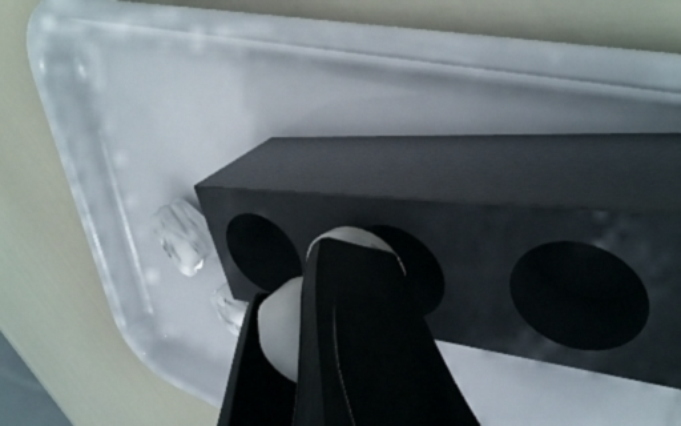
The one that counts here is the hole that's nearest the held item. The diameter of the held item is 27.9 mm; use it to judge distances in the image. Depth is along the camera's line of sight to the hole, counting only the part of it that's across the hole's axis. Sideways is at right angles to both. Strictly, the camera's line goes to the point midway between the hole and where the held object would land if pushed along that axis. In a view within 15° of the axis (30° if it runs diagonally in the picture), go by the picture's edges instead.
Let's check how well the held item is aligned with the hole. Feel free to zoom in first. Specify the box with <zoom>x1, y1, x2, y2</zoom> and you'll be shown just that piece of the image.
<zoom>170, 130, 460, 420</zoom>
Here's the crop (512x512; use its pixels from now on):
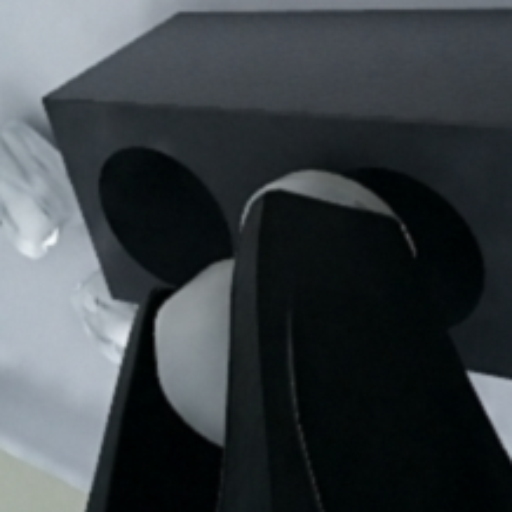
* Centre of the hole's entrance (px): [393, 252]
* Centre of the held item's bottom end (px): [335, 245]
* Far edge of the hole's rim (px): [350, 300]
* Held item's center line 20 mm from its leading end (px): [269, 332]
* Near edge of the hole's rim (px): [443, 196]
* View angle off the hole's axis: 45°
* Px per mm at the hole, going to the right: 6.8
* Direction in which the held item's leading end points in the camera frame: [0.47, -0.51, 0.72]
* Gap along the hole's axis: 4 mm
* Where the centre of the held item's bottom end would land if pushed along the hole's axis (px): [347, 232]
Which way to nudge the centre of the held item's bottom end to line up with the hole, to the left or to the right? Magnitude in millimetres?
7 mm right
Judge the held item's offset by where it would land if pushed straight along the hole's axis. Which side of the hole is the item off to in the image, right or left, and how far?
Left, 7 mm
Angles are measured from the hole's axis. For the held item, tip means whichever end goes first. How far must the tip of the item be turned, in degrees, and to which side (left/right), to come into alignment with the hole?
3 degrees, right
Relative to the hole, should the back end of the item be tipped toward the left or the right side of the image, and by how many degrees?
Toward the left side, 3 degrees
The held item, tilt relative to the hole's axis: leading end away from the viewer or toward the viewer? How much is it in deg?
0°
